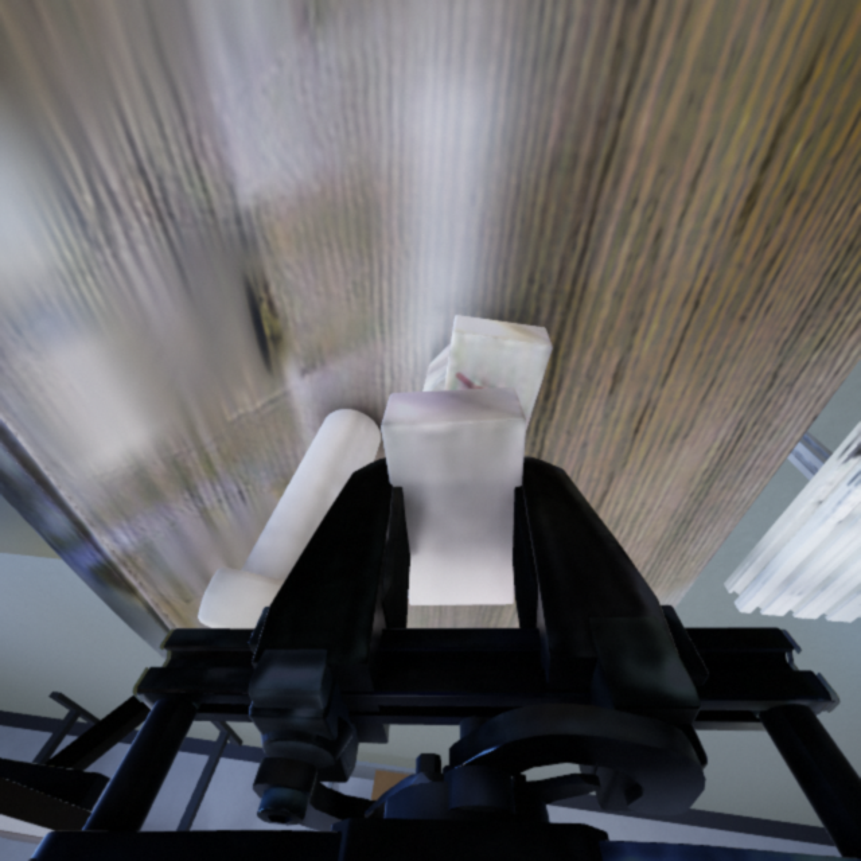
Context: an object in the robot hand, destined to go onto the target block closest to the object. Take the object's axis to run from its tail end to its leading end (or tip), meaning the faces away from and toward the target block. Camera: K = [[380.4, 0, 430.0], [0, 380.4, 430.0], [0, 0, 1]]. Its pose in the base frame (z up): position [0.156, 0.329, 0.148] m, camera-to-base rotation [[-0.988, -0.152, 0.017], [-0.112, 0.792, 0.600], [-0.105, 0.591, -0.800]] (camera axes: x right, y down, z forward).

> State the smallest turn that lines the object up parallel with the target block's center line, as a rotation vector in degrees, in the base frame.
[-5, 3, 0]
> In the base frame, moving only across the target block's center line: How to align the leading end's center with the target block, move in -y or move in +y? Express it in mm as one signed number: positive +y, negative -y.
-2.0
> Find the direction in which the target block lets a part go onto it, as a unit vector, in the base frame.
[0.00, 0.00, -1.00]
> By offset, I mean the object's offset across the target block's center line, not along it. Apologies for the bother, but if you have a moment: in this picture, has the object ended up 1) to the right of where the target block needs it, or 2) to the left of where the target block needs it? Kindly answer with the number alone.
2
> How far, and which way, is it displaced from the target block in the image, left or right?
7.5 mm left
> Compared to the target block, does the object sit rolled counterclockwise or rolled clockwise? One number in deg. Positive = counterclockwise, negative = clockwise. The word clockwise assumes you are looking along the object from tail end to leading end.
+11
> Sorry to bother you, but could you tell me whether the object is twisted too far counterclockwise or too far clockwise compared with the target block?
Counterclockwise
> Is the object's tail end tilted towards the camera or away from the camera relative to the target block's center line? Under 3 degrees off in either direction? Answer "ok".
Towards
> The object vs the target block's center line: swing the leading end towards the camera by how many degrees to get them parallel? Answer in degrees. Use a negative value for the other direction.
+5
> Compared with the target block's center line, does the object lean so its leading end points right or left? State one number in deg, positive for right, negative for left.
-4
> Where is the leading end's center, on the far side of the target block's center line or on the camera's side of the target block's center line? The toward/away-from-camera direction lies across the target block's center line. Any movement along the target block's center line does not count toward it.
Far side
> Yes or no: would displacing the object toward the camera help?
Yes
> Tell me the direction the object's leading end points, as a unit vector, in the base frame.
[0.06, 0.09, -0.99]
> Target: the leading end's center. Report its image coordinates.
(456, 487)
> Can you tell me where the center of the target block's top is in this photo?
(483, 423)
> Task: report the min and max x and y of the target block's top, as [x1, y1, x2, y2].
[429, 331, 556, 493]
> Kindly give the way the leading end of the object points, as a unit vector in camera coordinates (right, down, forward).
[0.04, -0.52, 0.85]
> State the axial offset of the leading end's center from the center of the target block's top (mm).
29.0
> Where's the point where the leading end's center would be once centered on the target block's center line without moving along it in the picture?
(484, 486)
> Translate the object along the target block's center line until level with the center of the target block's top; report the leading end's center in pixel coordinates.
(460, 425)
